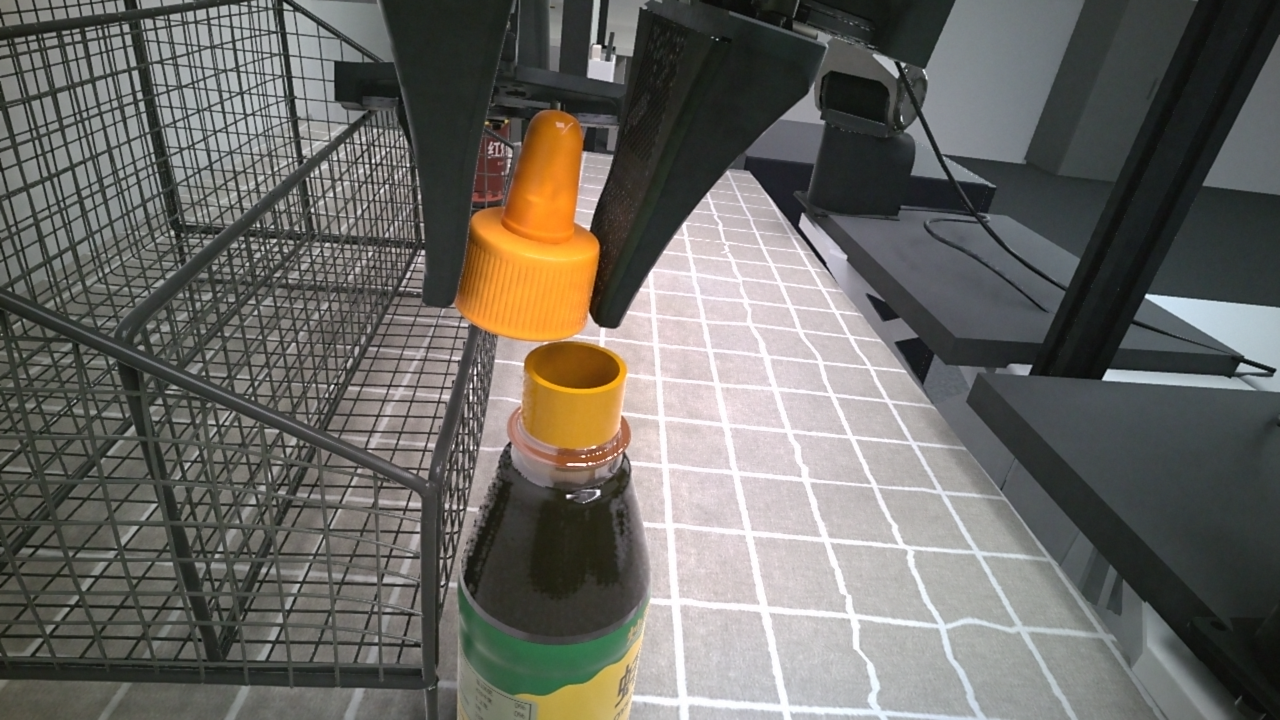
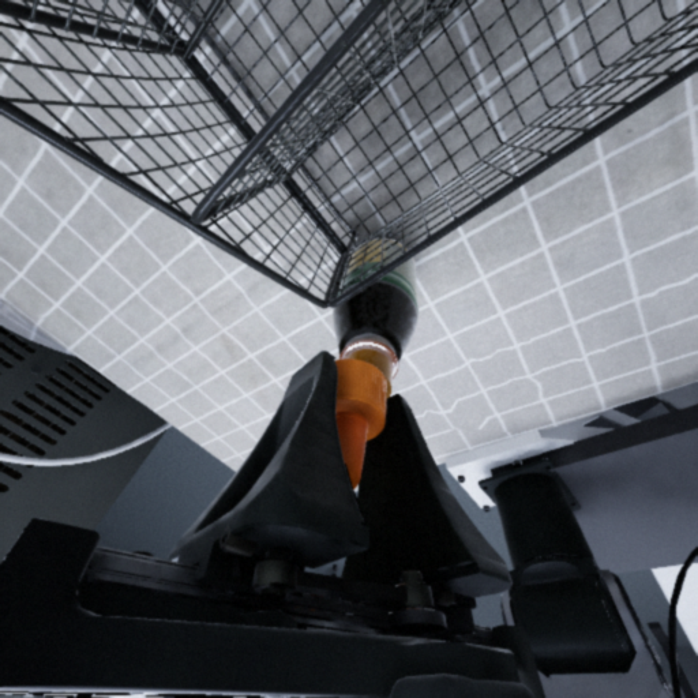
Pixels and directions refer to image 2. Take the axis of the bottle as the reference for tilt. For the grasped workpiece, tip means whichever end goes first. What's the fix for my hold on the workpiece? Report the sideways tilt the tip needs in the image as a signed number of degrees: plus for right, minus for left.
4°
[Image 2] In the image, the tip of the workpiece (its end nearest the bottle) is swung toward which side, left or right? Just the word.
left
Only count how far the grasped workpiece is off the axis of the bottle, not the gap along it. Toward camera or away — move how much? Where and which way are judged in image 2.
12.5 mm away from the camera.
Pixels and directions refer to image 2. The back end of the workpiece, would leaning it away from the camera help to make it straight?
No
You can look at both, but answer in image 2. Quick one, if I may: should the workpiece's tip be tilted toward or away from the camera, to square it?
Away
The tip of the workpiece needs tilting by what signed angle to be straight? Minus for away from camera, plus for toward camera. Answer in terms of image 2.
-6°
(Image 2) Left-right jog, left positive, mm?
-7.2 mm
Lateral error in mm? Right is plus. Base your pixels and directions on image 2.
-7.2 mm
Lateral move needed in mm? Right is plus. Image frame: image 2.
7.2 mm
